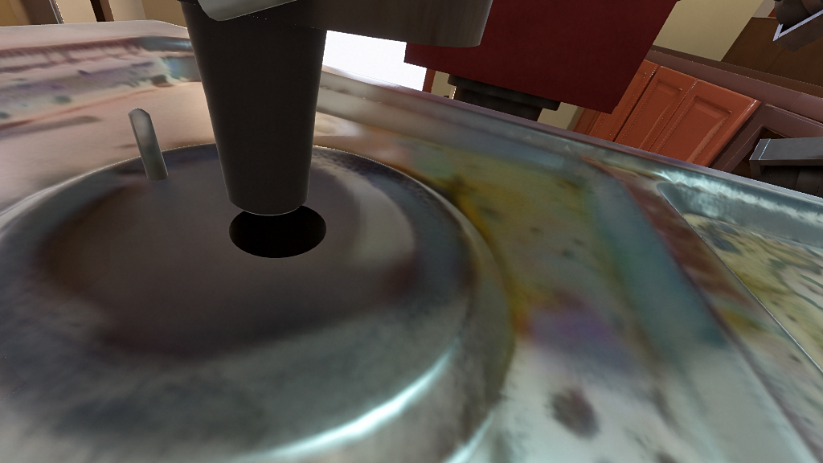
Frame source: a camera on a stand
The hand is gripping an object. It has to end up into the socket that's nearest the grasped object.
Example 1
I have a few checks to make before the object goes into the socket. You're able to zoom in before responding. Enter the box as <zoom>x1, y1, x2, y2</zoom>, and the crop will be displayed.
<zoom>50, 0, 470, 420</zoom>
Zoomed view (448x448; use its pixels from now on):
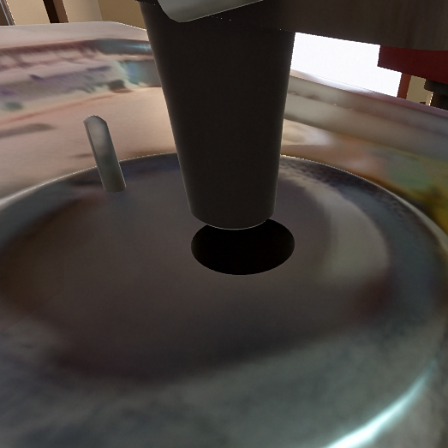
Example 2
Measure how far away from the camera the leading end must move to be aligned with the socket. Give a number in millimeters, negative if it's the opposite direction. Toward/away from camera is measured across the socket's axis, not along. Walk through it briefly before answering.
Leading end at (234, 209), socket at (245, 242)
Gap along the axis ≈ 12.0 mm
Pushed straight in, it lands at (237, 257)
Its miss has a component of 14.9 px towards the camera
Scale that way ≈ 2.93 px/mm
Offset = 14.9 / 2.93 = 5.1 mm
Answer: +5.1
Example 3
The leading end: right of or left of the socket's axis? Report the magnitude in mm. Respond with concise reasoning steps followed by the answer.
Leading end at (234, 209), socket at (245, 242)
Gap along the axis ≈ 12.0 mm
Pushed straight in, it lands at (237, 257)
Its miss has a component of 8.9 px left
Scale that way ≈ 5.01 px/mm
Offset = 8.9 / 5.01 = 1.8 mm
Answer: Left, 1.8 mm
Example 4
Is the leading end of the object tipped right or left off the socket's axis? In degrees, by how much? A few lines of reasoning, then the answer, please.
Leading end at (234, 209)
30 mm back along its center line: (225, 26)
If it were straight, that would be at (221, 25)
The difference has a component of 3.6 px right
At about 8.09 px/mm, that's 3.6 / 8.09 = 0.4 mm
Its top leans asin(0.4 / 30) = 1° that way, so its leading end points left
Answer: Left, 1°
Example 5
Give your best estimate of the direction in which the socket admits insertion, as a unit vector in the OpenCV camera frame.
[-0.20, 0.78, 0.59]
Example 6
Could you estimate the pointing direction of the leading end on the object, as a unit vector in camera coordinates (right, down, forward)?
[-0.21, 0.78, 0.58]
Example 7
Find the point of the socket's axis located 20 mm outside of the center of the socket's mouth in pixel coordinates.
(241, 158)
